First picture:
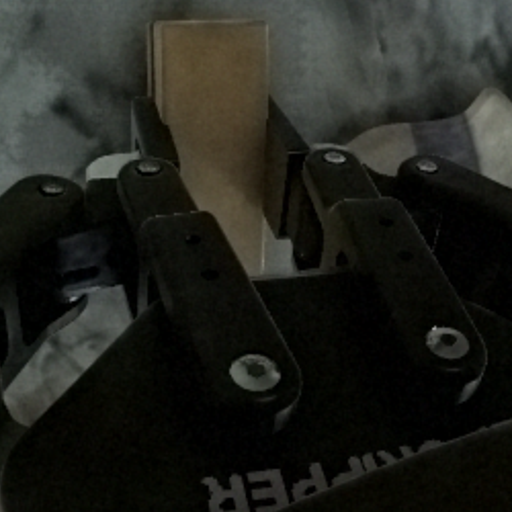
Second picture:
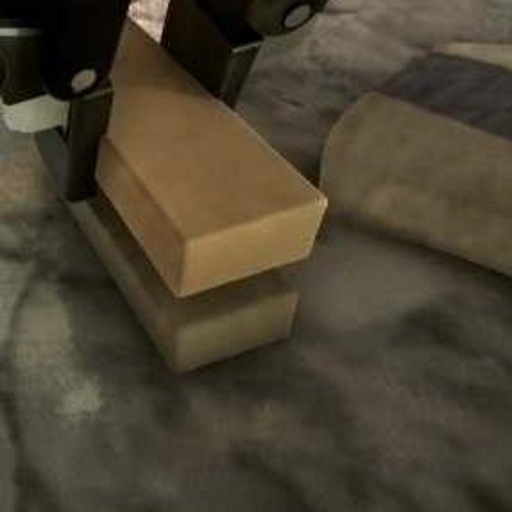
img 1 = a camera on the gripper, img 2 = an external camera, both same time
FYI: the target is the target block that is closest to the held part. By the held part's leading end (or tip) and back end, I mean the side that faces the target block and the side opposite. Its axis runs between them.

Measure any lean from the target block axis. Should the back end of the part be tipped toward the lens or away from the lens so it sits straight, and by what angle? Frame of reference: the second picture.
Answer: Away from the lens, 2°
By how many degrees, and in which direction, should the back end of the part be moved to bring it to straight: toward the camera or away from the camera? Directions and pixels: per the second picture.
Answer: 2°, away from the camera
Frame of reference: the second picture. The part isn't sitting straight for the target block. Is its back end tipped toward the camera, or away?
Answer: Toward
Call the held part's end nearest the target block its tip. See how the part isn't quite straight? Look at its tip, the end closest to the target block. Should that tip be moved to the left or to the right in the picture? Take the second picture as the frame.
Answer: Right
